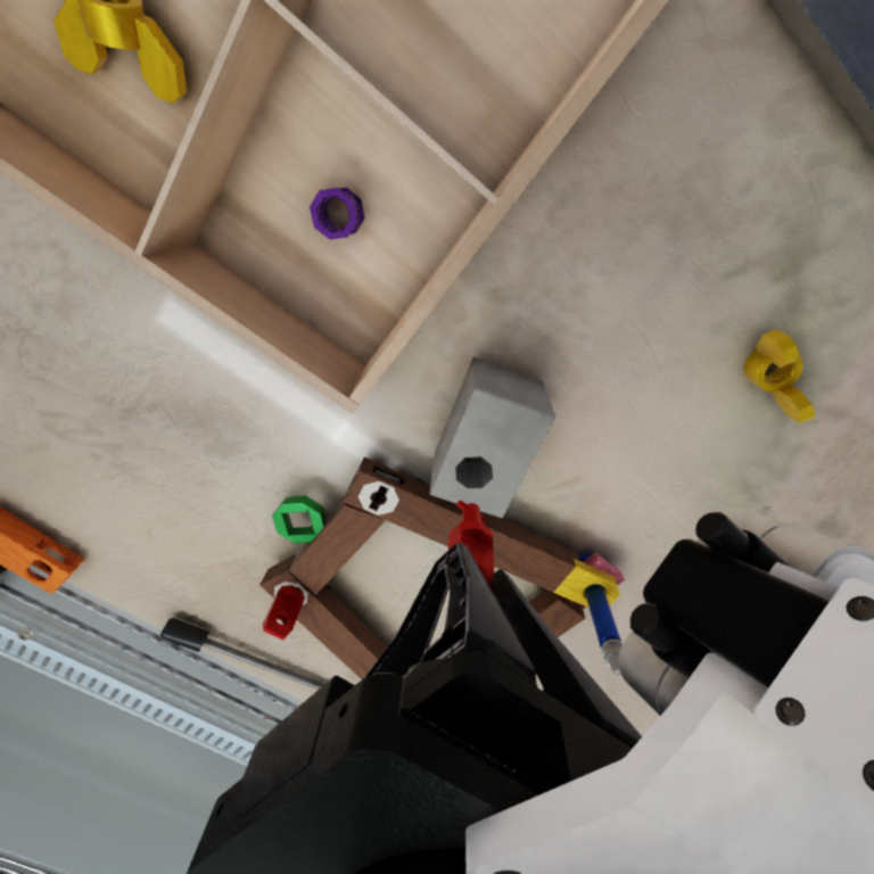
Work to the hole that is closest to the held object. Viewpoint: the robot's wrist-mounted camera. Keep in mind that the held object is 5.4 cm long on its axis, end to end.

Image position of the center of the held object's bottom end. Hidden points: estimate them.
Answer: (471, 508)
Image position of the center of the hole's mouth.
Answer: (474, 472)
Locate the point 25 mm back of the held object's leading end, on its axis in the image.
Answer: (471, 544)
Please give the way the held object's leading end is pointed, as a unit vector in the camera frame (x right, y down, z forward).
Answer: [0.07, -0.46, 0.88]
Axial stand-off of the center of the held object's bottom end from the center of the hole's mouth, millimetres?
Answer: 33.3 mm
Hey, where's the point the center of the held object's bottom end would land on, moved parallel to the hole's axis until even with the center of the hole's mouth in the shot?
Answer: (470, 470)
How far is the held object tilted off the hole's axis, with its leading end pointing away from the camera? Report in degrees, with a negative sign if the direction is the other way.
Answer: 0
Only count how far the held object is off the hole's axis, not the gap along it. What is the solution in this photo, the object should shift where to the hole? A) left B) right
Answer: B
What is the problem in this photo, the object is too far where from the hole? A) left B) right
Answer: A
